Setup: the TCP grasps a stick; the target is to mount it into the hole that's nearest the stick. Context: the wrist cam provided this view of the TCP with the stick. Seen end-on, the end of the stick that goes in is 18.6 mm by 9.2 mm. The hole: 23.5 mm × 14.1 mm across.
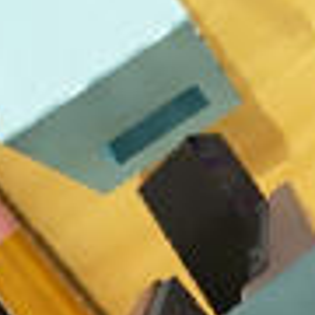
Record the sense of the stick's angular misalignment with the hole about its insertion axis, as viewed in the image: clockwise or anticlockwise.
anticlockwise

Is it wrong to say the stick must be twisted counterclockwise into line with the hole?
Yes

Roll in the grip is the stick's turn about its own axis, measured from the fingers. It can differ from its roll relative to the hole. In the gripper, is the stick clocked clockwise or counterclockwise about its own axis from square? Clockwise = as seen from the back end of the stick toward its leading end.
Counterclockwise
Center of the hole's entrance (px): (156, 126)
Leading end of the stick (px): (175, 159)
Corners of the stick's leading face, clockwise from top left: (187, 132), (217, 128), (165, 183), (133, 190)
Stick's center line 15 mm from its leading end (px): (216, 222)
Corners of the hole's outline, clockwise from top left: (95, 150), (195, 83), (211, 104), (119, 165)
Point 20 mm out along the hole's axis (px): (205, 205)
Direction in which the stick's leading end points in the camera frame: [-0.56, -0.76, 0.34]
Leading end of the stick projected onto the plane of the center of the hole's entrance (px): (149, 116)
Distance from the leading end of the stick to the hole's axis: 6 mm
